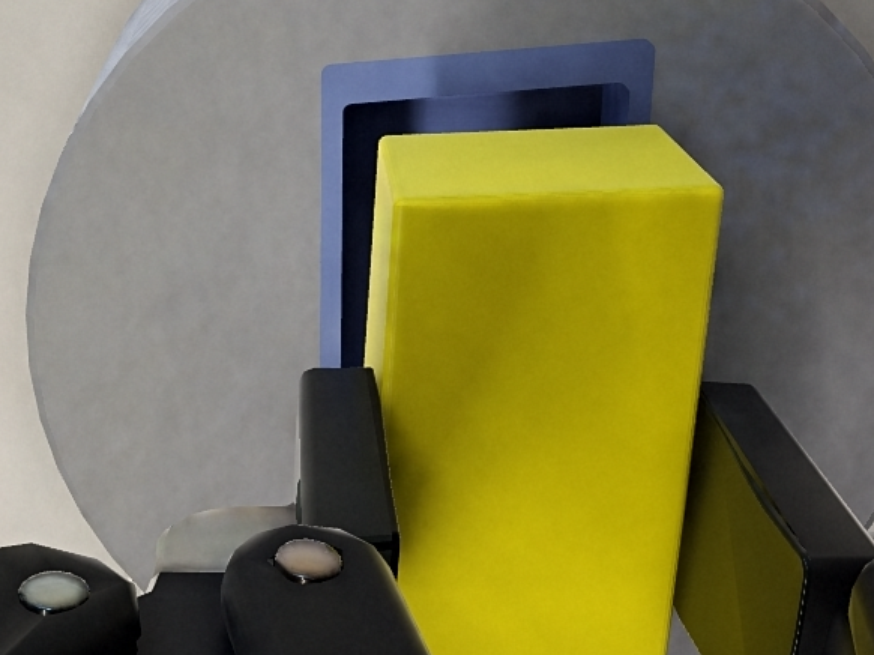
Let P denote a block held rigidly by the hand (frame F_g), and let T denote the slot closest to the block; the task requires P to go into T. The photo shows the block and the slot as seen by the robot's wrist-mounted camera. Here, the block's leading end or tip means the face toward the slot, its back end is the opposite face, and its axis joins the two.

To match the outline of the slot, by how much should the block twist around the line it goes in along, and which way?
Anticlockwise, 3°.
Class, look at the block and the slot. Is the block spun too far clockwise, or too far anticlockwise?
clockwise
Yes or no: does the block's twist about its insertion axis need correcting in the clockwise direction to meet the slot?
No
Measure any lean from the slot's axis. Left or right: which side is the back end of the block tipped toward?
Right
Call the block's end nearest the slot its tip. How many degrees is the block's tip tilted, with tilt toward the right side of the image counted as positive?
-3°
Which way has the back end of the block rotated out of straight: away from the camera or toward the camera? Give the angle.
Toward the camera, 3°
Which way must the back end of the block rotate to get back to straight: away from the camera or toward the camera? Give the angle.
Away from the camera, 3°
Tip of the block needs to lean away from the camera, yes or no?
No
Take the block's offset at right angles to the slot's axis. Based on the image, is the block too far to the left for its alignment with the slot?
No
